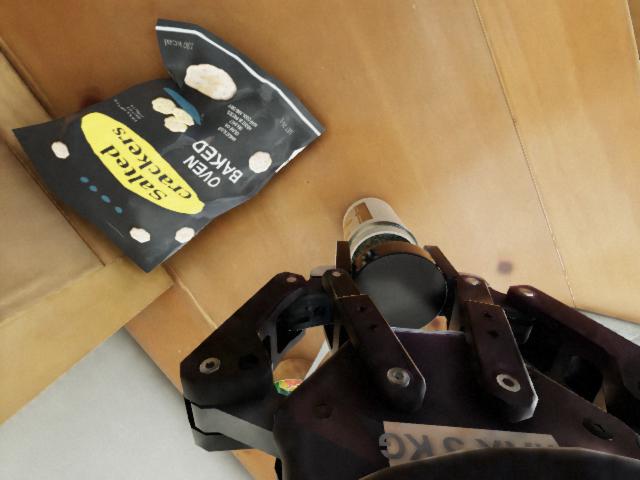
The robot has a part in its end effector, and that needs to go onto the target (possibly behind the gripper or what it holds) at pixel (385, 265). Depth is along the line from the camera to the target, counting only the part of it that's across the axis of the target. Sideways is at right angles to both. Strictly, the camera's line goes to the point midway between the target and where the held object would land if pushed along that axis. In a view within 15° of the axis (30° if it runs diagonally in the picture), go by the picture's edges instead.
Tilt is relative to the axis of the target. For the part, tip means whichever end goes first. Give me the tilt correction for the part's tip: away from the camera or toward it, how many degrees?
Away from the camera, 4°
